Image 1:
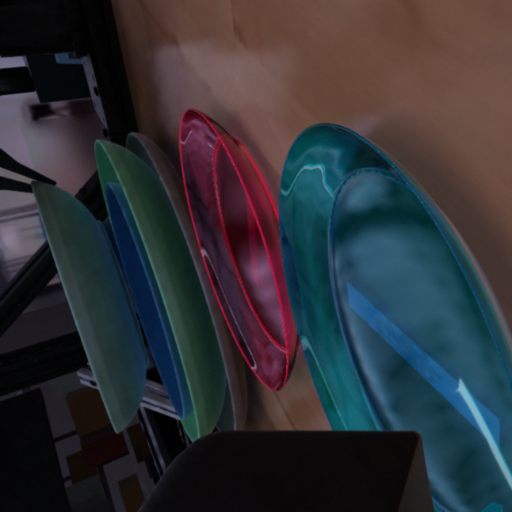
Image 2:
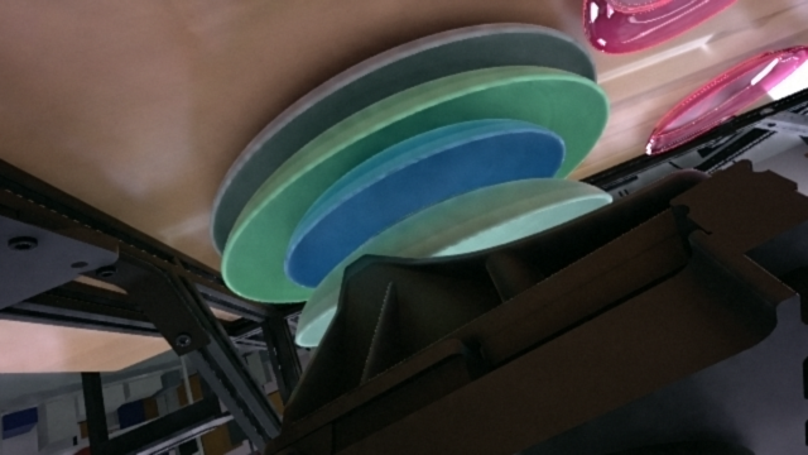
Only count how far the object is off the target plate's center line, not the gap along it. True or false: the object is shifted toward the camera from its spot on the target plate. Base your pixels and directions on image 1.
True

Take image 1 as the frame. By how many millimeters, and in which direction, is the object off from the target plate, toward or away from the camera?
5.4 mm toward the camera

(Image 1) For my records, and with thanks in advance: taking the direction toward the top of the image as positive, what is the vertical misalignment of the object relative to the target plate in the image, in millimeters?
+10.7 mm

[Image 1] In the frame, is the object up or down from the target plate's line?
It's up from the line in the frame.

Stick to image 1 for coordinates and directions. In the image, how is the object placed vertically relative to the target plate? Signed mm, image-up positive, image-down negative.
+10.7 mm
